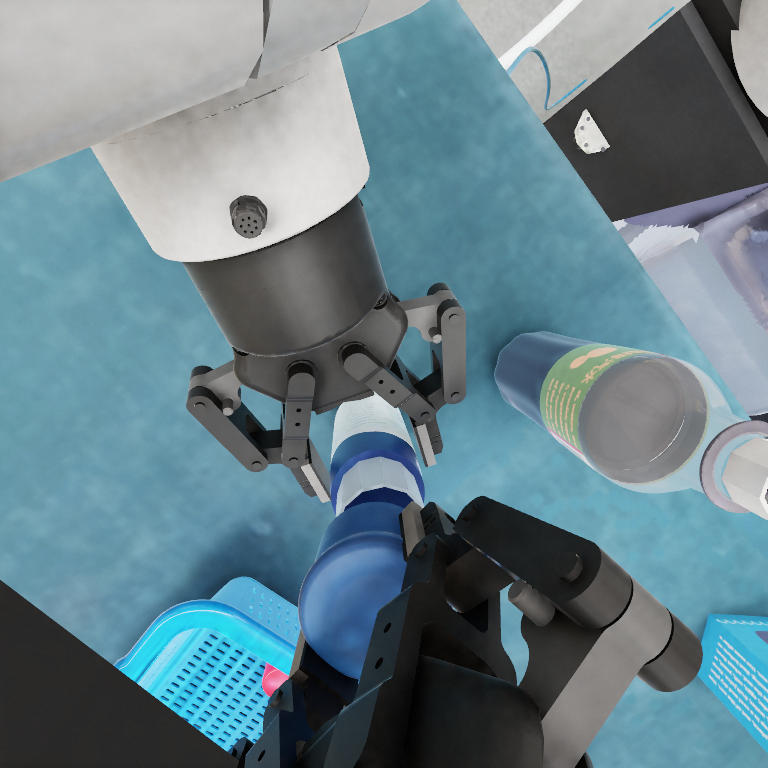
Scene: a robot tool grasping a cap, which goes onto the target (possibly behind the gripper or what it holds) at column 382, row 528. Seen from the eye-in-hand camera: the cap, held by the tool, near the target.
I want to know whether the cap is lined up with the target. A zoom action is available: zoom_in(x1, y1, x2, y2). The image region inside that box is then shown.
zoom_in(270, 440, 470, 640)
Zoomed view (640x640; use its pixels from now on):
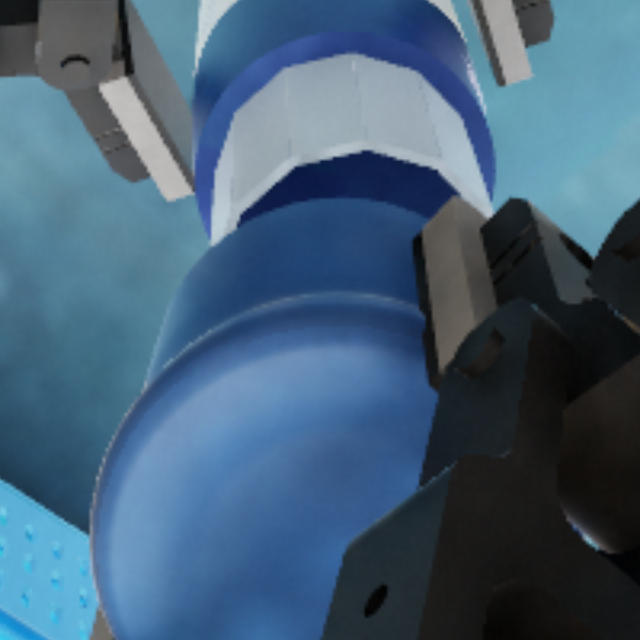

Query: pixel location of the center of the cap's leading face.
(341, 376)

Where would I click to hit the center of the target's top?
(360, 282)

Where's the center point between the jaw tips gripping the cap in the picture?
(350, 445)

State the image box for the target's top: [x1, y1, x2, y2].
[212, 142, 506, 417]

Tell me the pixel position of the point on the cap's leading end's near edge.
(320, 198)

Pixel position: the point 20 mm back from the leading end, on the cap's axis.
(339, 463)

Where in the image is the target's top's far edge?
(375, 418)

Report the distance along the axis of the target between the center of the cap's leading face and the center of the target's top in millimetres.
17.3 mm

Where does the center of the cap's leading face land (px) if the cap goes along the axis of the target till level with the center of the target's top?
(334, 307)

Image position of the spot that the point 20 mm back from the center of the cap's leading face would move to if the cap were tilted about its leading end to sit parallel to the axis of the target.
(350, 471)

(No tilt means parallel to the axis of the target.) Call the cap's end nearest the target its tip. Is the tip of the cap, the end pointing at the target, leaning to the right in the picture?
Yes

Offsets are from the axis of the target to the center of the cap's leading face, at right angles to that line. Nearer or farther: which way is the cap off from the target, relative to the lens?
Farther

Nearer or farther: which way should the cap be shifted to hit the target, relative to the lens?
Nearer

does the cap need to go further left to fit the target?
no

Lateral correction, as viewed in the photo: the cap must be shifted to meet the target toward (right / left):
Right

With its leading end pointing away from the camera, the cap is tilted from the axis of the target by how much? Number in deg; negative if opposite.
+3

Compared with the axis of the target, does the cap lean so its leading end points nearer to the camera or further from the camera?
Further
